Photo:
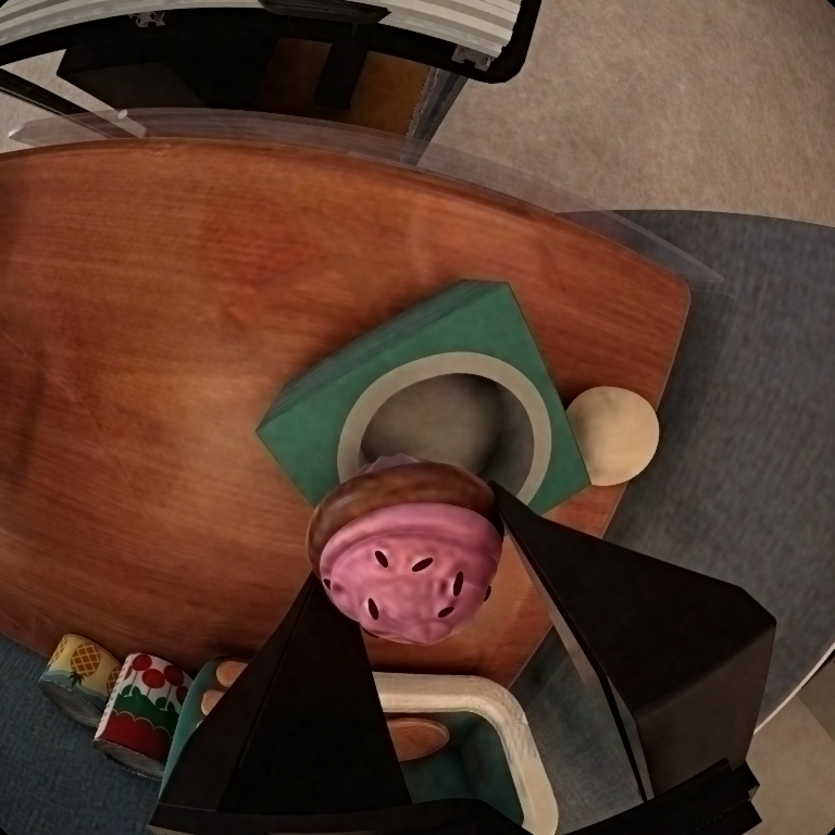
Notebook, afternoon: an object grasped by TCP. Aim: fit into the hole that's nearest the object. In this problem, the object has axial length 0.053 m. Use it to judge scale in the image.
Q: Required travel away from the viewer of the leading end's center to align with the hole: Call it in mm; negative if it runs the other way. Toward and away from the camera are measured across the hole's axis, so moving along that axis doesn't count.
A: -0.5

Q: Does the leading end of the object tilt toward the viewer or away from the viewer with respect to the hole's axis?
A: Toward

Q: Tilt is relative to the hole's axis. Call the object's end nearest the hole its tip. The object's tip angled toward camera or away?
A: toward

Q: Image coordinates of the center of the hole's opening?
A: [450, 460]

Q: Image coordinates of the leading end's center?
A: [395, 487]

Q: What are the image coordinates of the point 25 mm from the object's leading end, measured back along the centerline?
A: [408, 548]

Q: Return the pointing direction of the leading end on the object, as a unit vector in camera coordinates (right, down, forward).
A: [-0.17, -0.51, 0.85]

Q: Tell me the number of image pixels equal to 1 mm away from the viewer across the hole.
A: 2.8

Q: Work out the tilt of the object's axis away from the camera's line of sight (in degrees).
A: 41.1

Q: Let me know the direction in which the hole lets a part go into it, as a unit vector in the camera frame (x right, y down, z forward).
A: [-0.14, -0.34, 0.93]

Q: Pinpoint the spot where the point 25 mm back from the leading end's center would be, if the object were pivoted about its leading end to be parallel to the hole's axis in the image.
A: [405, 536]

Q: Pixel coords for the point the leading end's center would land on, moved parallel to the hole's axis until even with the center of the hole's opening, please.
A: [394, 480]
